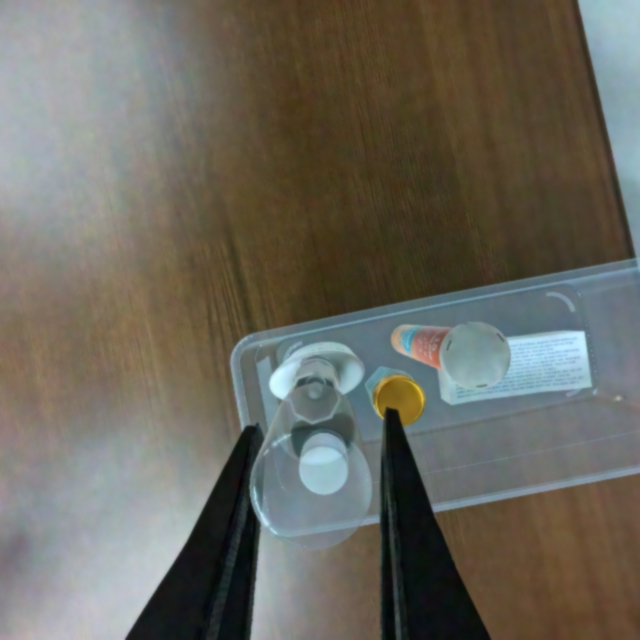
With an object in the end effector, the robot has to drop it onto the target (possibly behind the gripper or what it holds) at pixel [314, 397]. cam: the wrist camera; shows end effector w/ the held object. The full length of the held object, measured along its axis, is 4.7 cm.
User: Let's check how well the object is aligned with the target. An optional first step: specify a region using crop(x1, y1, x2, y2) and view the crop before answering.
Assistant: crop(210, 280, 430, 500)
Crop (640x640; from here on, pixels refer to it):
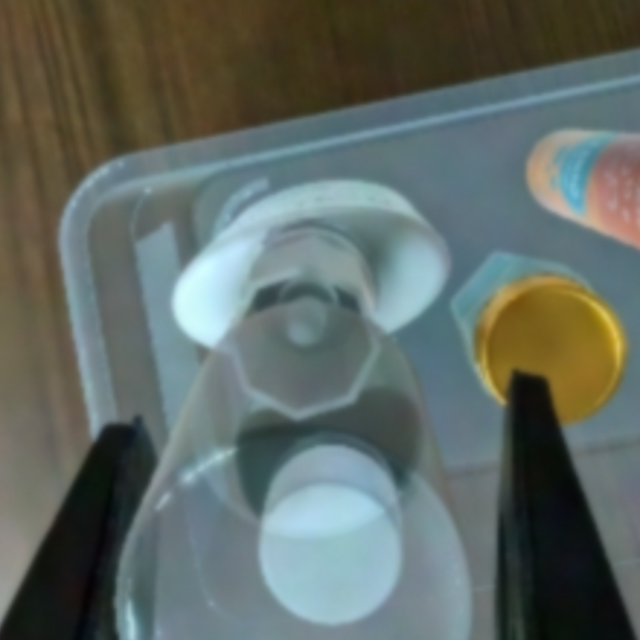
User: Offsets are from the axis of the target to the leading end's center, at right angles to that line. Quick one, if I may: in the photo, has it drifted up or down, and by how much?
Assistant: Down, 2.9 mm
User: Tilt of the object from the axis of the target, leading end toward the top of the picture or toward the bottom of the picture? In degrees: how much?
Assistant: 0°
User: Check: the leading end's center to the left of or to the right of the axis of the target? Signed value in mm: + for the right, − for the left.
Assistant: 1.7
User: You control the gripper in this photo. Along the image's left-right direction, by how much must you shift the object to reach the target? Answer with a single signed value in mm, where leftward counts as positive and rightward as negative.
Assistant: +1.7 mm
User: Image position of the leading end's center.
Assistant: (307, 419)
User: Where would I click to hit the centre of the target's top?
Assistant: (302, 341)
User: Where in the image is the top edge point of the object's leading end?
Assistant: (307, 300)
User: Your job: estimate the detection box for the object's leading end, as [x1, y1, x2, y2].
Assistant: [190, 301, 425, 536]
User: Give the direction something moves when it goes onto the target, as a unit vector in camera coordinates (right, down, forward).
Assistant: [0.02, 0.00, 1.00]
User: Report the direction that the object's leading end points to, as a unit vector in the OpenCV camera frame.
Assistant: [0.01, 0.00, 1.00]
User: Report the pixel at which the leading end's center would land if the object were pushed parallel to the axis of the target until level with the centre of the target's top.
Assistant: (312, 359)
